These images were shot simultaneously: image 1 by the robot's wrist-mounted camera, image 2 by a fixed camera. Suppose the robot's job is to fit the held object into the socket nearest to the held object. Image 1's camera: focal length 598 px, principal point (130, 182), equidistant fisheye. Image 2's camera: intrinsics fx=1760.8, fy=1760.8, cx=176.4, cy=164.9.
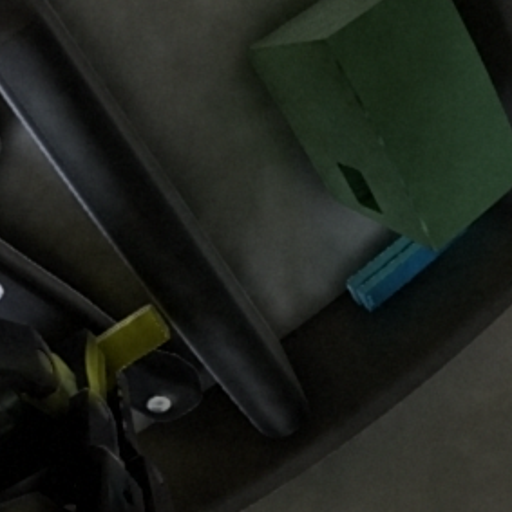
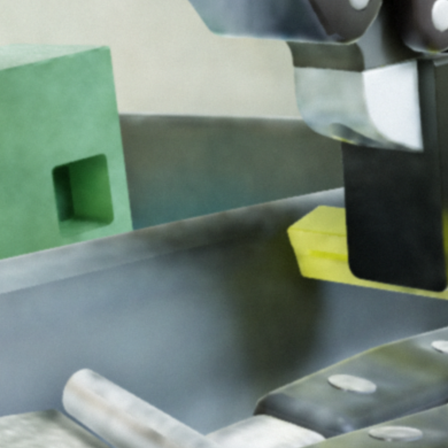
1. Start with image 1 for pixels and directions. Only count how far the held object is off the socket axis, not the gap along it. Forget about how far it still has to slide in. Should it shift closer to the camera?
Yes
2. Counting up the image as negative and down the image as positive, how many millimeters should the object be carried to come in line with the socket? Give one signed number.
+1.9 mm
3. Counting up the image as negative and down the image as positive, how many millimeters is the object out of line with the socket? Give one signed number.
-1.9 mm
